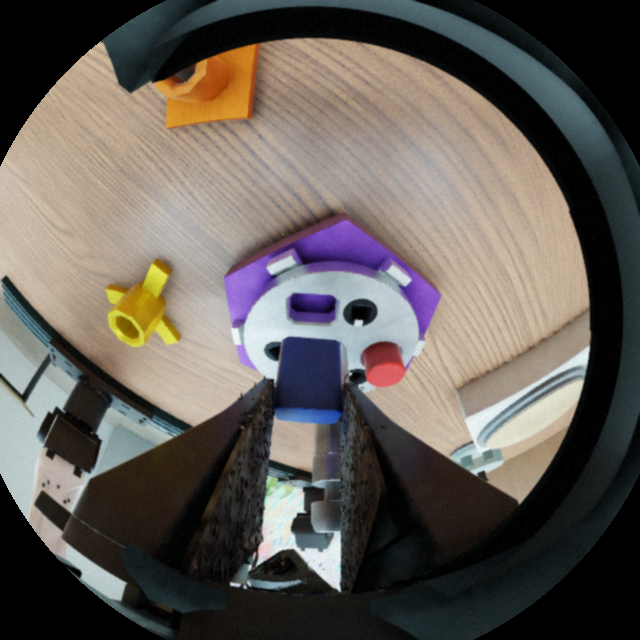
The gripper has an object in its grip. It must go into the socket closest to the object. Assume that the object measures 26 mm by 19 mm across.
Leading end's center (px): (310, 348)
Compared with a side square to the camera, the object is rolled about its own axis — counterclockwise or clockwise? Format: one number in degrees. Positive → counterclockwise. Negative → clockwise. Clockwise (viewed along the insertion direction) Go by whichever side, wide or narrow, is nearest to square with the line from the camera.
-2.2
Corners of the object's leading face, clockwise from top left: (281, 334), (343, 338), (336, 361), (282, 357)
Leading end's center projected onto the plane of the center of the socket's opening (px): (313, 305)
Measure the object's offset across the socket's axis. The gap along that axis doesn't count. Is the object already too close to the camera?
Yes
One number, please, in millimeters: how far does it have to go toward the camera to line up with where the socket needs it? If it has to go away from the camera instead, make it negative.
-3.6 mm
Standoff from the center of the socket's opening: 33.0 mm
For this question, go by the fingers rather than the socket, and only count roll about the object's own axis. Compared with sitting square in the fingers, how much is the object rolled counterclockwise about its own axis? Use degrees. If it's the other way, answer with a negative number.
-1.9
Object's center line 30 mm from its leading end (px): (307, 412)
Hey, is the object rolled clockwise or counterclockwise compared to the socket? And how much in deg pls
Clockwise, 2.5 degrees
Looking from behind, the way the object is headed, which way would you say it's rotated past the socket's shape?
Clockwise.
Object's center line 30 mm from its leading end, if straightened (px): (307, 407)
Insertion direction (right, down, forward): [0.01, -0.64, 0.77]
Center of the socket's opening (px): (312, 310)
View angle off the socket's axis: 37.8 degrees
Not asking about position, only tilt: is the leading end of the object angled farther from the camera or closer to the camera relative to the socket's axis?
Closer
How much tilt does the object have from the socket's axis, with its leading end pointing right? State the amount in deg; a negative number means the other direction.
0.0
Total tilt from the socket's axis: 10.4 degrees
